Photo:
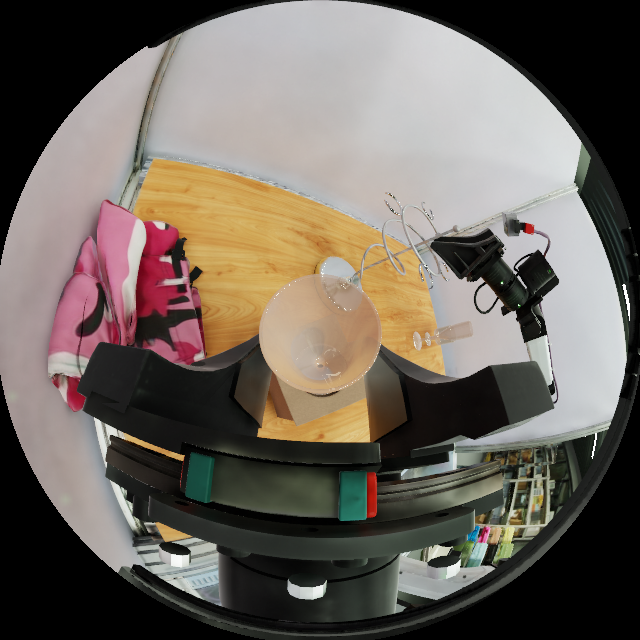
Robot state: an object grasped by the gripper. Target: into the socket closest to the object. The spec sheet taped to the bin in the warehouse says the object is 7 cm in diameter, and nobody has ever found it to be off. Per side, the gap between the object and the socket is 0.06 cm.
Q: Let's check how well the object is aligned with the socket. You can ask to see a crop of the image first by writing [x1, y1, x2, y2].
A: [290, 330, 400, 440]
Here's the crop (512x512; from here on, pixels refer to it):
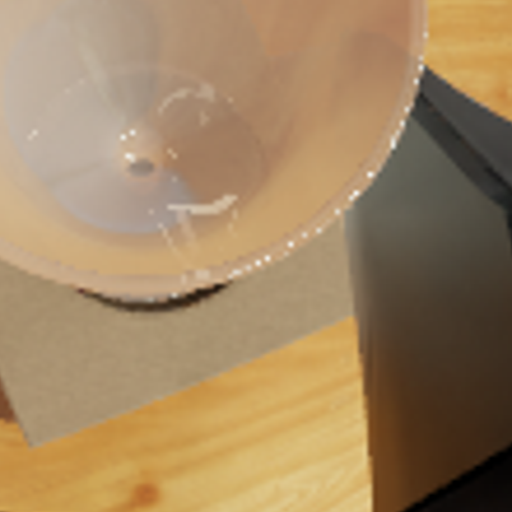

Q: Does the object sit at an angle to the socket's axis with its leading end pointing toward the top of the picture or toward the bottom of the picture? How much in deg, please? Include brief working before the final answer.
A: Leading end at (141, 181)
50 mm back along its center line: (141, 164)
If it were straight, that would be at (142, 165)
The difference has a component of 0.8 px toward the top of the picture
At about 4.09 px/mm, that's 0.8 / 4.09 = 0.2 mm
Its back end leans asin(0.2 / 50) = 0° that way
=> 0°

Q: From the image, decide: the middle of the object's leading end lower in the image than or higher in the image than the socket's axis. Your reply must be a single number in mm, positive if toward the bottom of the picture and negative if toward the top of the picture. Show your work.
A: Leading end at (141, 181), socket at (149, 191)
Gap along the axis ≈ 1.3 mm
Pushed straight in, it lands at (141, 181)
Its miss has a component of 10.4 px toward the top of the picture
Scale that way ≈ 3.41 px/mm
Offset = 10.4 / 3.41 = 3.0 mm
=> -3.0

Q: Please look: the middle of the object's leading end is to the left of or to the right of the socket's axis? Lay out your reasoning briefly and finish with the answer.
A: Leading end at (141, 181), socket at (149, 191)
Gap along the axis ≈ 1.3 mm
Pushed straight in, it lands at (141, 181)
Its miss has a component of 7.7 px to the left
Scale that way ≈ 3.45 px/mm
Offset = 7.7 / 3.45 = 2.2 mm
=> Left
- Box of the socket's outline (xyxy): [27, 72, 270, 313]
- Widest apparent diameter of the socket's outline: 244 px
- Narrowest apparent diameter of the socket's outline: 240 px
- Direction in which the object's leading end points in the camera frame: [0.00, 0.30, 0.96]
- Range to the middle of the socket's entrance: 30.4 cm
